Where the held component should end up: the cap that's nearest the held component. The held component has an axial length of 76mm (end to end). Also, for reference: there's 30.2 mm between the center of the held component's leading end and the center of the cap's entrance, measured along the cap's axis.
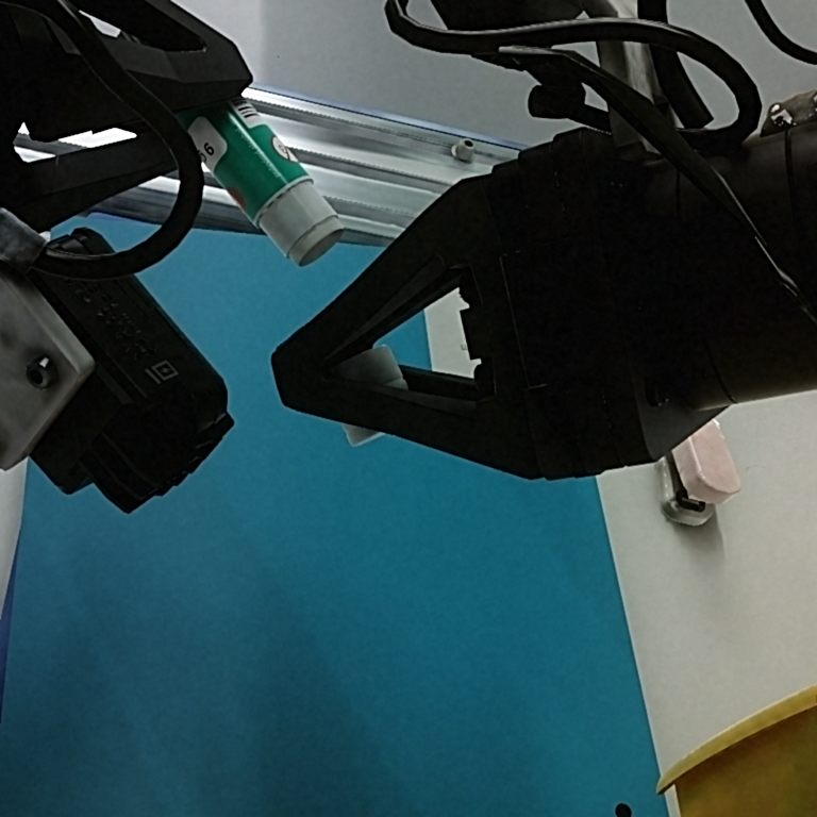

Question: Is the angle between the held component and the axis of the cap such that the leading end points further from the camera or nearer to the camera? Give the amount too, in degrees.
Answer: 0 degrees
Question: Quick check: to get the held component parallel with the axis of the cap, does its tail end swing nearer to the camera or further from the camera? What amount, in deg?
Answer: 0 degrees
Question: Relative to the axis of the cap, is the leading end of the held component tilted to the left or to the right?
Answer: Right
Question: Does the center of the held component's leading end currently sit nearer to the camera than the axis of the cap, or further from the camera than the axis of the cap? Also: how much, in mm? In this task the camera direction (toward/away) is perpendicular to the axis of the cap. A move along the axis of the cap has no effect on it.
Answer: Unclear from this view: somewhere between 5.0 mm nearer and 5.0 mm further. A closer look or another angle would help.
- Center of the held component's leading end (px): (322, 248)
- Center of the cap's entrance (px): (353, 361)
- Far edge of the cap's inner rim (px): (355, 364)
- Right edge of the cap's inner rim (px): (385, 346)
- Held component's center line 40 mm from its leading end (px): (225, 132)
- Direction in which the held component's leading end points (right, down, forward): [0.64, 0.77, -0.06]
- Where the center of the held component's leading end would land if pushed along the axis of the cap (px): (371, 353)
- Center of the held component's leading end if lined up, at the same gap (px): (304, 256)
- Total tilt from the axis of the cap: 14 degrees
